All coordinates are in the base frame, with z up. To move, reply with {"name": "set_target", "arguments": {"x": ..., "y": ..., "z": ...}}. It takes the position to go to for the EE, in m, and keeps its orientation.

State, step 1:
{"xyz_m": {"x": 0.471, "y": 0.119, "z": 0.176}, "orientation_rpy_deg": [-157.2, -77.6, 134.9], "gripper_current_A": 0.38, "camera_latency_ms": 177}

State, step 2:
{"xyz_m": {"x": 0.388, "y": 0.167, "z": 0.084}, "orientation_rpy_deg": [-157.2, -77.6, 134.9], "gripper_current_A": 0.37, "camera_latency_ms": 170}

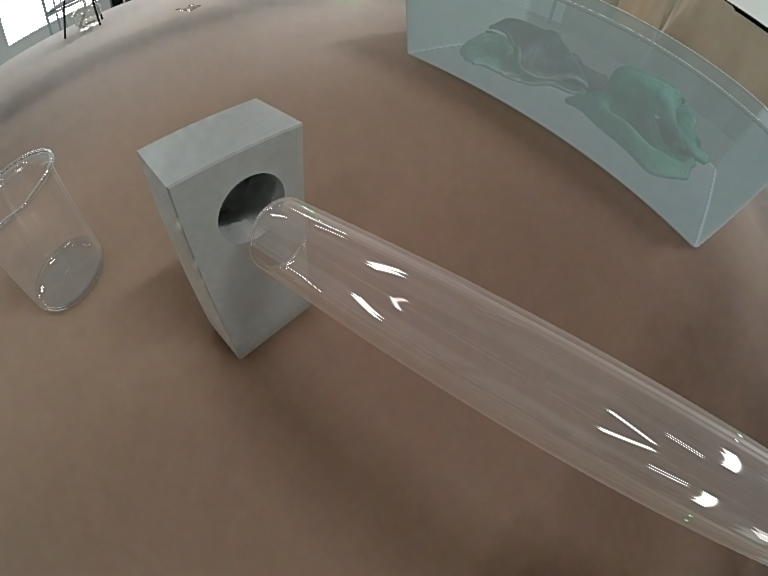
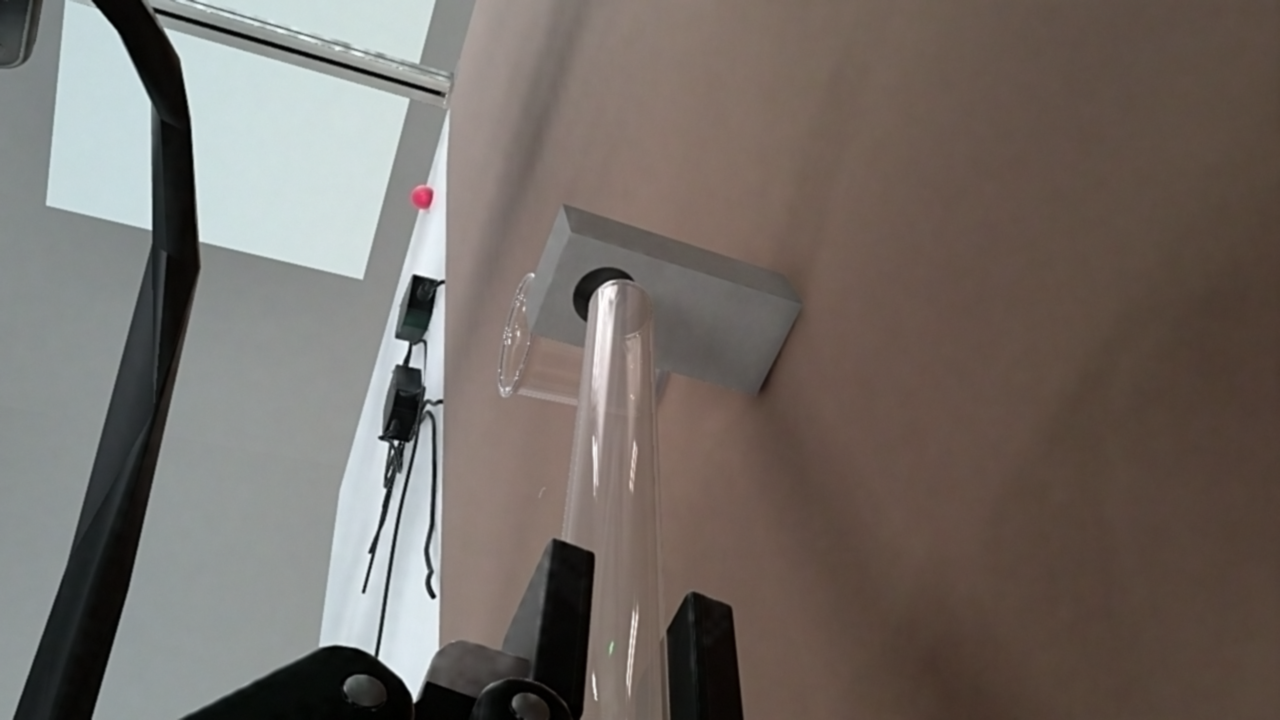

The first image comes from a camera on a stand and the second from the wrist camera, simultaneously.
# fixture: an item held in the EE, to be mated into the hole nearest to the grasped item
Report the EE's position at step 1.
{"x": 0.471, "y": 0.119, "z": 0.176}
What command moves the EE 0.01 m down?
{"name": "set_target", "arguments": {"x": 0.388, "y": 0.167, "z": 0.074}}
